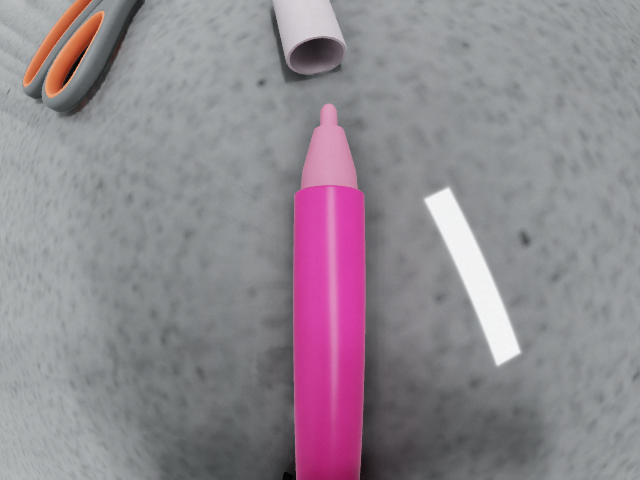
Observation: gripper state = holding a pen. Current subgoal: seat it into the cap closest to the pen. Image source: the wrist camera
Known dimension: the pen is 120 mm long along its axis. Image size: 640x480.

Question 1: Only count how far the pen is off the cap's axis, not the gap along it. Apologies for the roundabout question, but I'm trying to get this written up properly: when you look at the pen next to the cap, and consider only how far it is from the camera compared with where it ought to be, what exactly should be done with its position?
Move it closer to the camera
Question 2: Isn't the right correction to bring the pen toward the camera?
Yes
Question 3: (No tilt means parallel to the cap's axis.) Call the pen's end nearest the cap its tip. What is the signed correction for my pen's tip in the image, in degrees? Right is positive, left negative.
-12°
